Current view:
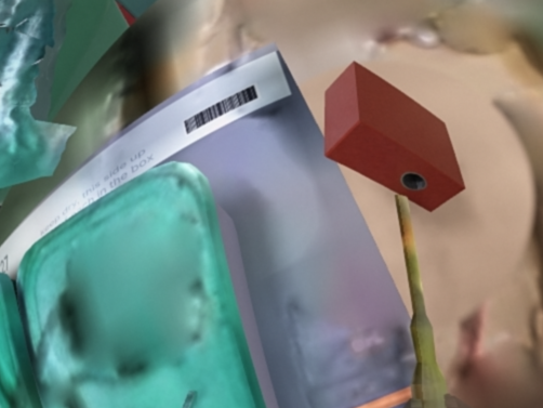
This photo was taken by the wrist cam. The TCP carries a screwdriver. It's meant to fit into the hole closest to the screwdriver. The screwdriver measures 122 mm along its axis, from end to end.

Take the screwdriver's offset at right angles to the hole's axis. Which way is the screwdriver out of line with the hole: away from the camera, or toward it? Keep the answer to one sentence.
It is out of line away from the camera.
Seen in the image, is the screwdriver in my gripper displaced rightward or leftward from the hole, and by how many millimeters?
Leftward, 5.7 mm
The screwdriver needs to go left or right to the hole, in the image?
Right
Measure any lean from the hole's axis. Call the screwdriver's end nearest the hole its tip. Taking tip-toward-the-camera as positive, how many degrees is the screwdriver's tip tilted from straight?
15 degrees
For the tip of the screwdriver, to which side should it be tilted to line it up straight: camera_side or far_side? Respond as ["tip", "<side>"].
["tip", "far_side"]
